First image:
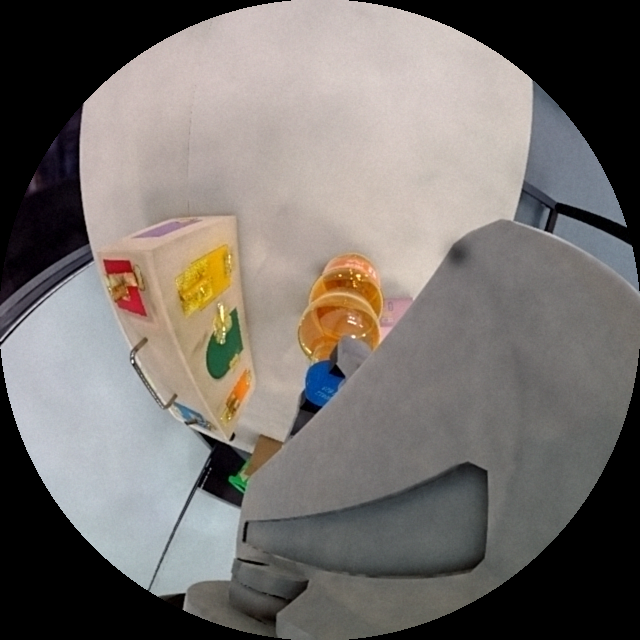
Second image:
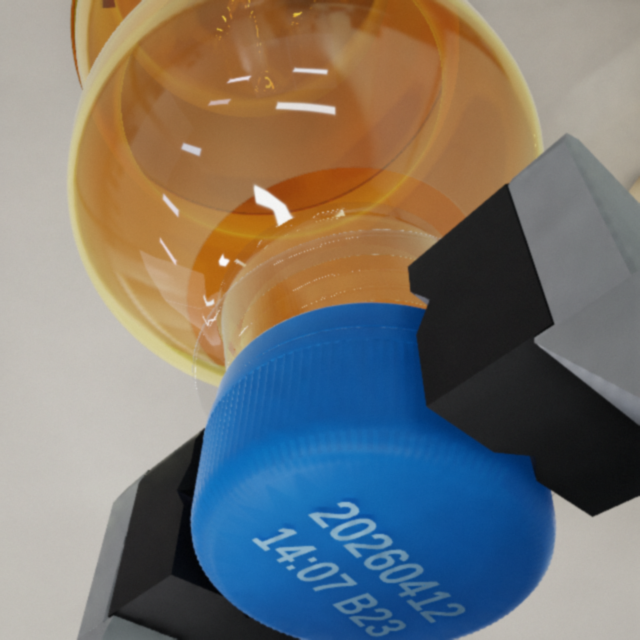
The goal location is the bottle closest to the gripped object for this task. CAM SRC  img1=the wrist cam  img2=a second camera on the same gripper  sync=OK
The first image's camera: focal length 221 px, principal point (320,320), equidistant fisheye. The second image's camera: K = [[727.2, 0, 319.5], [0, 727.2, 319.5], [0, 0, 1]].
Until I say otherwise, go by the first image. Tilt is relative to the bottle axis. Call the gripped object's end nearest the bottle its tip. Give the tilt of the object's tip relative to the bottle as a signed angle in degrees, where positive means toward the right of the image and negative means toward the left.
-13°
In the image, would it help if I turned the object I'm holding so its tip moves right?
Yes
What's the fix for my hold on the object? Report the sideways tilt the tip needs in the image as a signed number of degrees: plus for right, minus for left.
13°
